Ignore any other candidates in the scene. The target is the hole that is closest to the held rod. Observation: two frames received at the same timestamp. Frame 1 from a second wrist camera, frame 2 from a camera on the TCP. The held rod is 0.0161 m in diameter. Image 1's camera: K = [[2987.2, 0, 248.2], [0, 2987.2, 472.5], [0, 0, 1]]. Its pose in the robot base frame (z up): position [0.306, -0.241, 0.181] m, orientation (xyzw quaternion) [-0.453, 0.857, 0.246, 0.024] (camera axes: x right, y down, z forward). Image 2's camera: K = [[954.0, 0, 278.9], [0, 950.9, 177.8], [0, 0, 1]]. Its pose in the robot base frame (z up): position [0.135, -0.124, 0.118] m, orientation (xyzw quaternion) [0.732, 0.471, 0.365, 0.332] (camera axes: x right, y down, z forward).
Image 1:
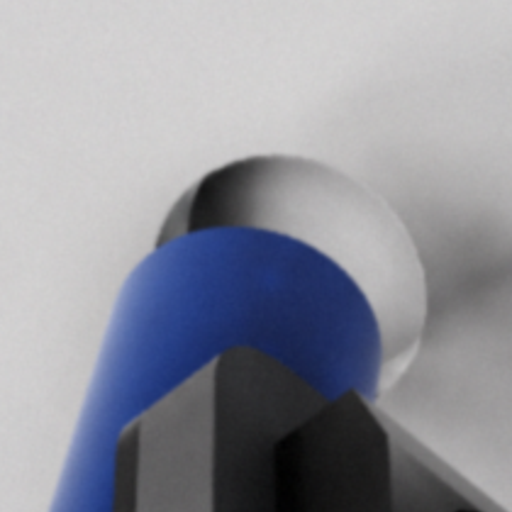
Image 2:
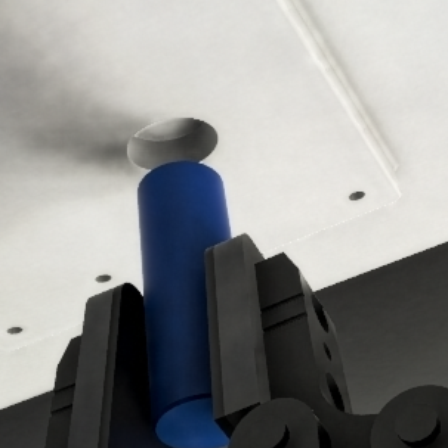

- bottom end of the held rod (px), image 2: (180, 190)
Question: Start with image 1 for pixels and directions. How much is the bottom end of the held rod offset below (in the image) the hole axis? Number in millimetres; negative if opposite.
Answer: 0
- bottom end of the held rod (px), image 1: (245, 342)
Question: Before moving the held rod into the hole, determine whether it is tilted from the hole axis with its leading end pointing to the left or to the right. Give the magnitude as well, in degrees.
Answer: left, 8°
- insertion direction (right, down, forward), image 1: [0.26, -0.40, 0.88]
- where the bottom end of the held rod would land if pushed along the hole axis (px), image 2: (172, 147)
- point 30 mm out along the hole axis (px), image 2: (201, 285)
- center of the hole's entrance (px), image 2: (172, 145)
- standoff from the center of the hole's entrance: 10 mm
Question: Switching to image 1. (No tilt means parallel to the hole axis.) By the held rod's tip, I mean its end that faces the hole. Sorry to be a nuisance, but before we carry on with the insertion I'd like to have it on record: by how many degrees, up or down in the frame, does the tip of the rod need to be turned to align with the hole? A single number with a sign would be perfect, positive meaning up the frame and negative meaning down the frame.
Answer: -10°
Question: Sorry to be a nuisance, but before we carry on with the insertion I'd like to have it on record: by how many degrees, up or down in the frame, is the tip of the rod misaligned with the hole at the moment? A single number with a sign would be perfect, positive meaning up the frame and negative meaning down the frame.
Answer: +10°
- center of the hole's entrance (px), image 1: (287, 290)
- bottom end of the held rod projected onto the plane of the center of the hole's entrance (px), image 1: (288, 284)
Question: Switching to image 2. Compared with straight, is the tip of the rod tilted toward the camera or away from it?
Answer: The tip is tilted 12° away from the camera.
